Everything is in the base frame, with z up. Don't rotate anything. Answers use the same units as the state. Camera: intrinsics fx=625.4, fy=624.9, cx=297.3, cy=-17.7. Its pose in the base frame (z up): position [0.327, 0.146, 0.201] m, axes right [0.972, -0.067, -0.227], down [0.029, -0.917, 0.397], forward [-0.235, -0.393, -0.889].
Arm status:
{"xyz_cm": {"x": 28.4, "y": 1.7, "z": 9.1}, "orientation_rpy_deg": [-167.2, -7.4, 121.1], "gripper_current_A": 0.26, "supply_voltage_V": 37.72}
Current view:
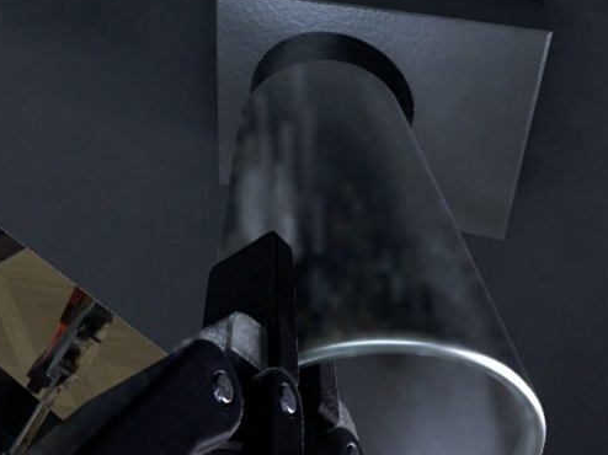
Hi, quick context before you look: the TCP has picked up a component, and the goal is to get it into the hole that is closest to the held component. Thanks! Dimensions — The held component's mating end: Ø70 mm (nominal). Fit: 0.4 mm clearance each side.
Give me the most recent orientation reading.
[-167.2, -7.4, 121.1]

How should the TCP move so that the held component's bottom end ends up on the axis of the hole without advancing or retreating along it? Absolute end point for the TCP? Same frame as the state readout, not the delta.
{"x": 28.7, "y": 2.2, "z": 9.1}
